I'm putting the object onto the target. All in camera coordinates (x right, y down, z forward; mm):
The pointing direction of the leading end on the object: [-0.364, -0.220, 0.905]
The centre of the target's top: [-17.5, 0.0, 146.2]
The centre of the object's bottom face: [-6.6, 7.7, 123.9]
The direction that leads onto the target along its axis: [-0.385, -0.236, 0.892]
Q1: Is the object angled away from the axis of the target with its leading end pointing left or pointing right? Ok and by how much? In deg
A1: right, 1.3°

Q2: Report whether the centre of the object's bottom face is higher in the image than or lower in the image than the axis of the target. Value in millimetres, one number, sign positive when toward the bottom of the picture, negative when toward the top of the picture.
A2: 1.7

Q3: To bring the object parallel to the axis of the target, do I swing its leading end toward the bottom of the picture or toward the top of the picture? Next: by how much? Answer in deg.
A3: up, 1.1°

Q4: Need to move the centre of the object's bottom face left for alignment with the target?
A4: yes
